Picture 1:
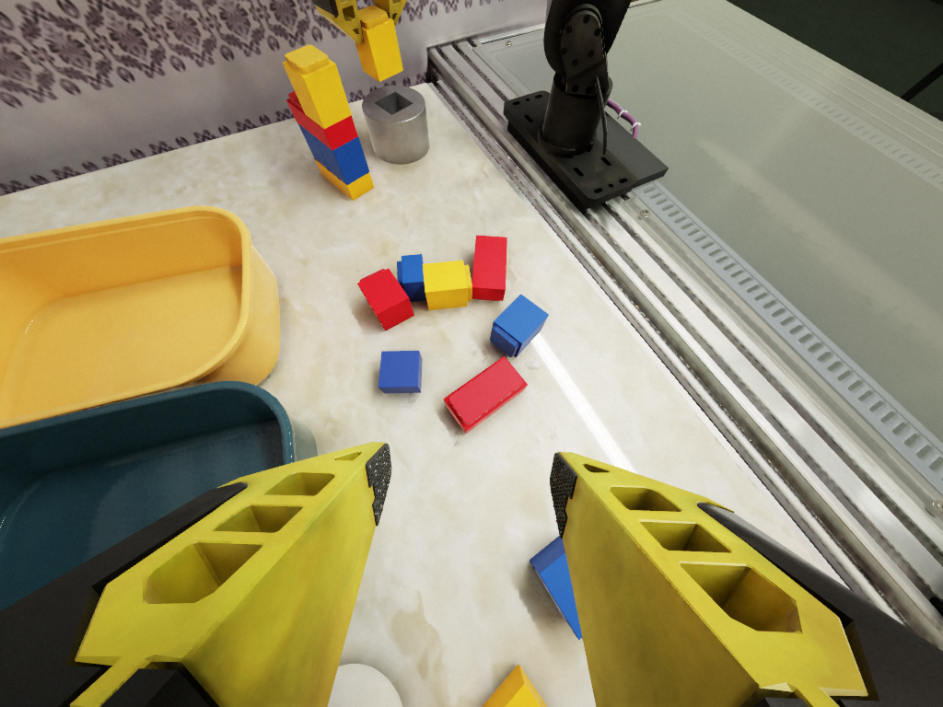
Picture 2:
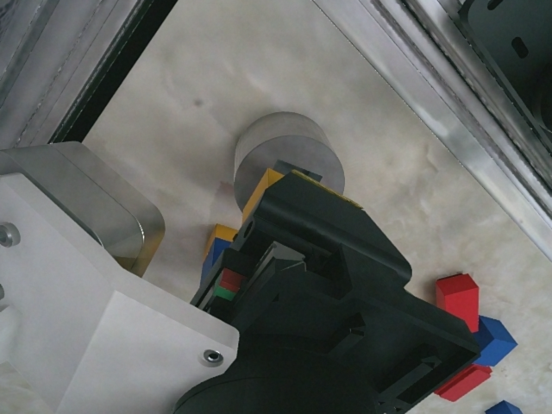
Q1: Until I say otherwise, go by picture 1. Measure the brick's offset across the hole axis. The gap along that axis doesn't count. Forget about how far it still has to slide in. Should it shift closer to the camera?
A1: Yes
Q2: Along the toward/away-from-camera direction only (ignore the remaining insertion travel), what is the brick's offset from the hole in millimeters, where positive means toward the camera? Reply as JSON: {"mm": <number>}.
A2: {"mm": -10.1}
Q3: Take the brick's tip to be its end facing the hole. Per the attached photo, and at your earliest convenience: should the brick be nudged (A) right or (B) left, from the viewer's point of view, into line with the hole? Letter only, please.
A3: A
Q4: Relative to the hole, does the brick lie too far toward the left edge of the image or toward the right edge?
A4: It lies too far toward the left edge.
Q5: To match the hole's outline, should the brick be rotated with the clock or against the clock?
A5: against
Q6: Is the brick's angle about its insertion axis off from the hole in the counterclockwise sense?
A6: No.
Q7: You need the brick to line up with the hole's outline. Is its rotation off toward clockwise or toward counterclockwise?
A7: It's off toward clockwise.
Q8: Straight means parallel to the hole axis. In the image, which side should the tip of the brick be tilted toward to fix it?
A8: Left
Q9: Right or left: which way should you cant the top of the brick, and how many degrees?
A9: Right, 3 degrees
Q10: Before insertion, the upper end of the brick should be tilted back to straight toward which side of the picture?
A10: Right
